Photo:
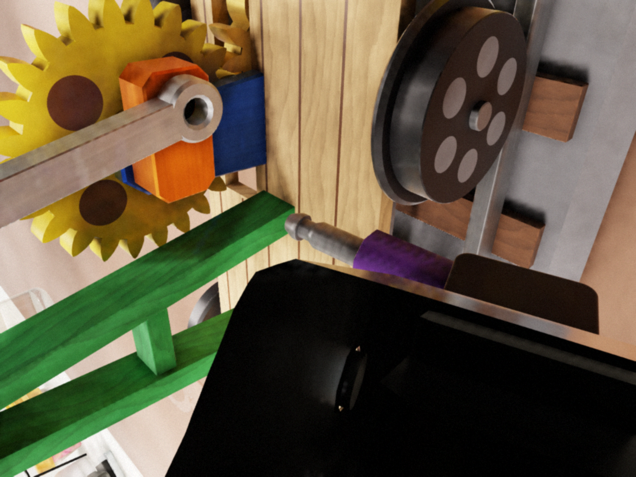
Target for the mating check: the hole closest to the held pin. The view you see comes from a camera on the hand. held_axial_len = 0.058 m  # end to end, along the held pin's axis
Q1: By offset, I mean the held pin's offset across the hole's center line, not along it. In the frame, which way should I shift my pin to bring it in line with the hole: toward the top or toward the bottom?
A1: top
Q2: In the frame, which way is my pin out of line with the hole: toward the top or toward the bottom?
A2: bottom
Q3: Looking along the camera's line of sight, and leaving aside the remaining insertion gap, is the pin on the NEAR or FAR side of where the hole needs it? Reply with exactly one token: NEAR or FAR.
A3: FAR
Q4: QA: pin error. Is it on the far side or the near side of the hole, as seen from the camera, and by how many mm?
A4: Far side, 10.3 mm
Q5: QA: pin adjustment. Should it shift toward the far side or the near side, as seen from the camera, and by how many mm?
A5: Near side, 10.3 mm
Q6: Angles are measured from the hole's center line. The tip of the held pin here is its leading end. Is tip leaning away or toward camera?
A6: toward
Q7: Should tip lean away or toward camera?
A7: away
